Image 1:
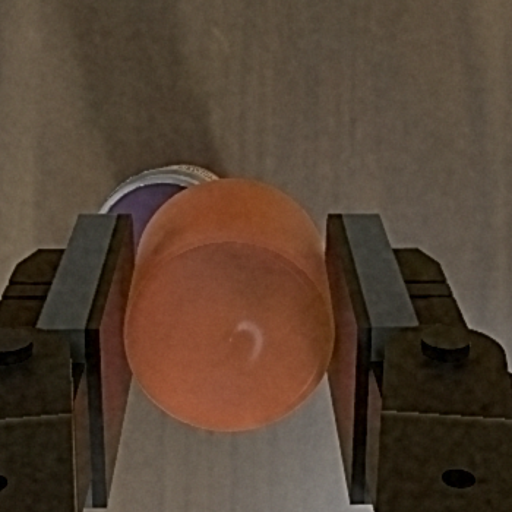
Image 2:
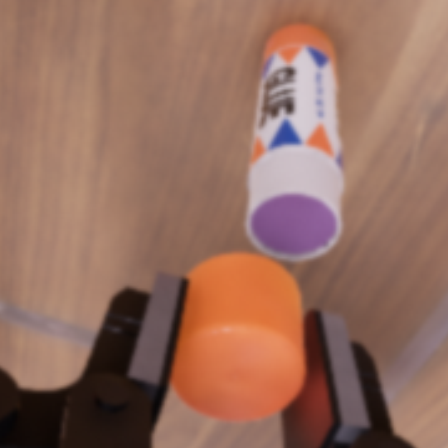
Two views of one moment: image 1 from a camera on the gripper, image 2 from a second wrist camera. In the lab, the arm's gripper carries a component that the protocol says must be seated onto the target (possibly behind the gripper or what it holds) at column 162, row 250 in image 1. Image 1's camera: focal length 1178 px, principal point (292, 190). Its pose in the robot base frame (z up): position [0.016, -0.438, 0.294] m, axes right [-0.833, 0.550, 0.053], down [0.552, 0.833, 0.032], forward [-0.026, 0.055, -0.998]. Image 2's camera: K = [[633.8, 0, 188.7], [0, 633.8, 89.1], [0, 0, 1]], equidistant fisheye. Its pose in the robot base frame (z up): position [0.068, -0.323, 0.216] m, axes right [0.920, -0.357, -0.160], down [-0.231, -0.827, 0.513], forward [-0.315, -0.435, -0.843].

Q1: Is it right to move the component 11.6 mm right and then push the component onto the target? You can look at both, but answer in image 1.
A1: No. That move goes the wrong way. Swing the component's tail end 15° up in the image, pivoting on its leading end. Shift the component 11.6 mm left. Then push it straight on.
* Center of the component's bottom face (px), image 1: (231, 268)
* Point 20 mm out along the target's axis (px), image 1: (154, 261)
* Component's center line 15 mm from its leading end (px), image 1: (230, 309)
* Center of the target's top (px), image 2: (293, 227)
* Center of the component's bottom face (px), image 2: (239, 303)
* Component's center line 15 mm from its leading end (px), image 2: (237, 346)
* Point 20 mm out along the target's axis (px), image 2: (290, 285)
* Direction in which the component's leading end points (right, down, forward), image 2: [0.09, -0.29, 0.95]
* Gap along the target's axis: 29.5 mm
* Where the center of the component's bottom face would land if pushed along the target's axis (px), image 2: (251, 216)
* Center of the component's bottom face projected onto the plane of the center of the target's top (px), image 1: (231, 251)

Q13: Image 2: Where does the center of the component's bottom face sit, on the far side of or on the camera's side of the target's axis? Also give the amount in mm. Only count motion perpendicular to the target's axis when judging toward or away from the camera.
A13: 3.0 mm to the camera's side
